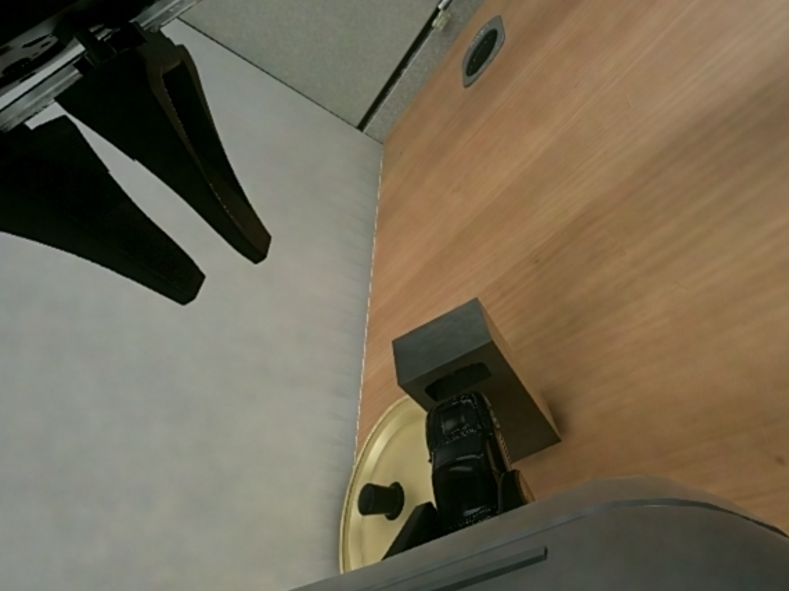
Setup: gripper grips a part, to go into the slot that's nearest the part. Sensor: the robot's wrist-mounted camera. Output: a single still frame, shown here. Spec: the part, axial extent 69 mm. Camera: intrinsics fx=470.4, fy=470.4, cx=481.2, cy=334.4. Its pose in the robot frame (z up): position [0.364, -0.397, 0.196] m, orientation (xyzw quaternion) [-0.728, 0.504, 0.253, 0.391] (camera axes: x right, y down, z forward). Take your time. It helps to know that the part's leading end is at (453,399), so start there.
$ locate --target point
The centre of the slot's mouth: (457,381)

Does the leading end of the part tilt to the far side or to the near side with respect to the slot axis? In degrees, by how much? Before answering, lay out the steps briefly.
If it were straight, the part would be seen about 53° from end-on
It's seen about 61° from end-on
Its tail end leans 61 - 53 = 8° to the far side, so its leading end points to the near side
=> Near side, 8°

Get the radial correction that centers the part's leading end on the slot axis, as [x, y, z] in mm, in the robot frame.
[1.9, -1.3, -2.5]

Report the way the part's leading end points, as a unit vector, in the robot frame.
[0.65, 0.76, 0.11]

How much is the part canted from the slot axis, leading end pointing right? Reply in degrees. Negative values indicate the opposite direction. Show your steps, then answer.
Leading end at (453,399)
30 mm back along its center line: (471,468)
If it were straight, that would be at (468,464)
The difference has a component of 1.1 px right
At about 2.72 px/mm, that's 1.1 / 2.72 = 0.4 mm
Its tail end leans asin(0.4 / 30) = 1° that way, so its leading end points left
=> -1

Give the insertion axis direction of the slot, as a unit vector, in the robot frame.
[0.58, 0.82, 0.00]

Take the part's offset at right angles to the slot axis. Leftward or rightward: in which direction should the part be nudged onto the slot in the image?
Rightward

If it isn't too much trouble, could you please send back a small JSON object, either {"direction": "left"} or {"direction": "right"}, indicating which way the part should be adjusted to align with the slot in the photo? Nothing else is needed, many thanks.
{"direction": "right"}

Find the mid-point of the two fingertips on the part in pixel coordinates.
(478,505)

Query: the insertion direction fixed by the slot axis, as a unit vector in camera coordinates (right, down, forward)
[-0.23, -0.69, 0.69]

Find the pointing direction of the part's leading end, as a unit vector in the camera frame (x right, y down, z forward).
[-0.25, -0.78, 0.58]

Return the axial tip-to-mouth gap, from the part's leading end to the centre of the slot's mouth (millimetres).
8.9 mm

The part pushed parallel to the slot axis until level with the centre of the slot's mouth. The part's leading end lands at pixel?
(449,383)

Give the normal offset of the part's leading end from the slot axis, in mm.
3.4 mm
